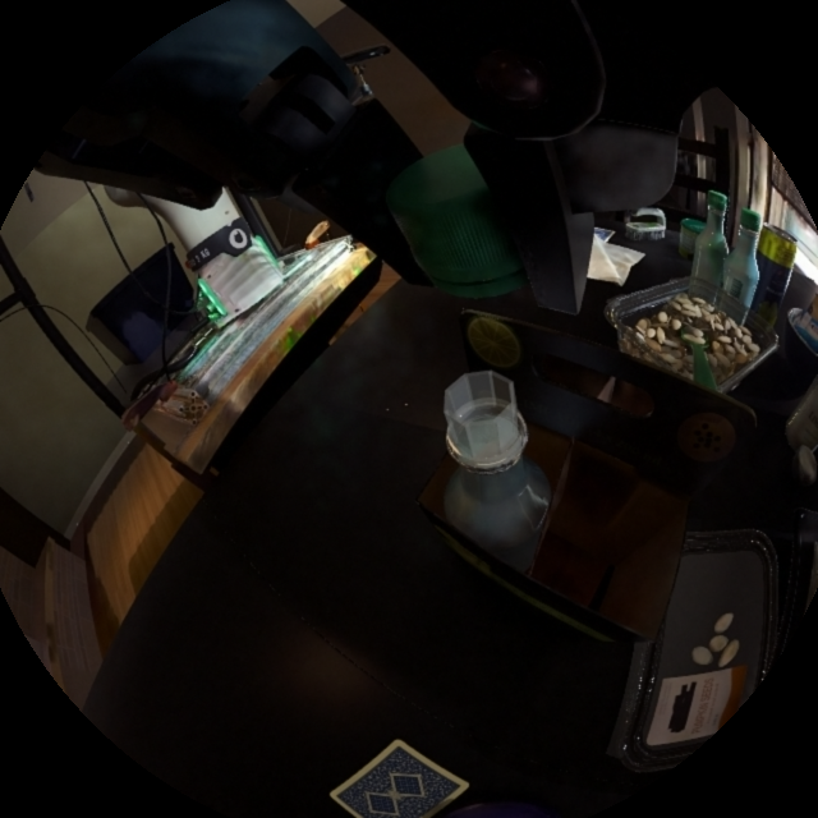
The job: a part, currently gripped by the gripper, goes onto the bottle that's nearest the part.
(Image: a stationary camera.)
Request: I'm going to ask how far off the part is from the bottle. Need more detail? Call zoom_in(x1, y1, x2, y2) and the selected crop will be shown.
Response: zoom_in(250, 10, 660, 420)
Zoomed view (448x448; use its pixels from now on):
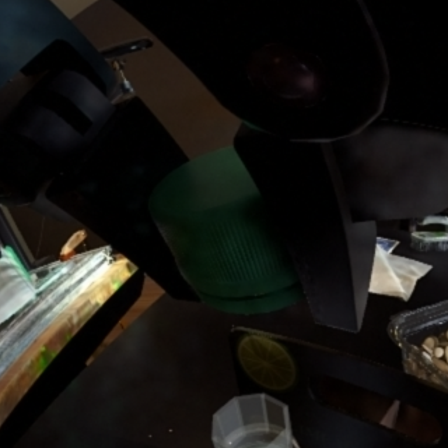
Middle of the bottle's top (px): (250, 421)
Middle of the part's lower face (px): (259, 264)
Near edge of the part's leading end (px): (275, 311)
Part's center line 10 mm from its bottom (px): (243, 218)
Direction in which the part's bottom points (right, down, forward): [0.41, 0.38, 0.83]
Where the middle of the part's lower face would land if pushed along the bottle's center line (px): (281, 413)
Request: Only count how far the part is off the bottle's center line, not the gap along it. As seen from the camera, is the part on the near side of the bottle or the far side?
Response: far
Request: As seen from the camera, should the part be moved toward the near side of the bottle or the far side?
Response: near
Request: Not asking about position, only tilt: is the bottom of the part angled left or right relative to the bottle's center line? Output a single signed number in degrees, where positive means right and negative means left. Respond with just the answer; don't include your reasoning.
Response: 6
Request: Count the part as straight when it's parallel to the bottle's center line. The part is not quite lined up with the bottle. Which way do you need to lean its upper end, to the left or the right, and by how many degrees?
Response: To the right, 6°
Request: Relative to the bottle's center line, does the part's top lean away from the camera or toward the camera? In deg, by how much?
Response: 16° toward
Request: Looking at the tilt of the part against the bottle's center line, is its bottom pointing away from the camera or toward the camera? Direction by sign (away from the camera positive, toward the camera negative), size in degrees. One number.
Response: 16
